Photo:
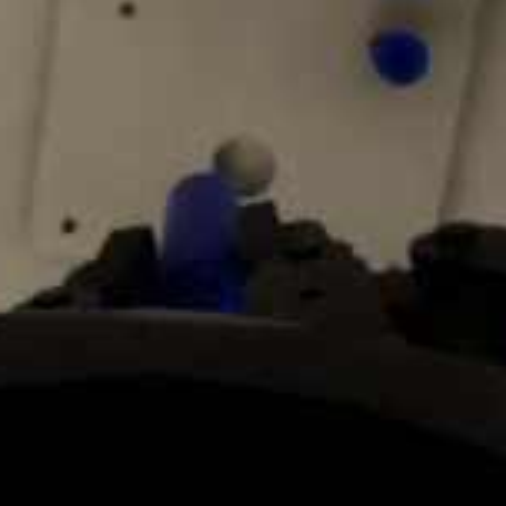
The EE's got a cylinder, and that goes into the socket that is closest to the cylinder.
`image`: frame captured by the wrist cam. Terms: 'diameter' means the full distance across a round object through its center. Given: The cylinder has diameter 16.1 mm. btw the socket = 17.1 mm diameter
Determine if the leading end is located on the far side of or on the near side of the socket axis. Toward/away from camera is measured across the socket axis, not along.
near side
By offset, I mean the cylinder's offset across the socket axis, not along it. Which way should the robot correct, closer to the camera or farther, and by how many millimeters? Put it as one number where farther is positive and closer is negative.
+6.2 mm
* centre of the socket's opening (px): (243, 167)
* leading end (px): (203, 208)
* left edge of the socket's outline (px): (211, 169)
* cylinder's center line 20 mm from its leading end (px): (203, 242)
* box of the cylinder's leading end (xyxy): [165, 172, 241, 245]
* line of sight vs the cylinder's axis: 19°
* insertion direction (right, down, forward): [-0.01, -0.15, 0.99]
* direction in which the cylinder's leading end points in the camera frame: [-0.02, -0.14, 0.99]
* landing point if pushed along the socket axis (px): (204, 147)
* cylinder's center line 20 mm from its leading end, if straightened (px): (203, 244)
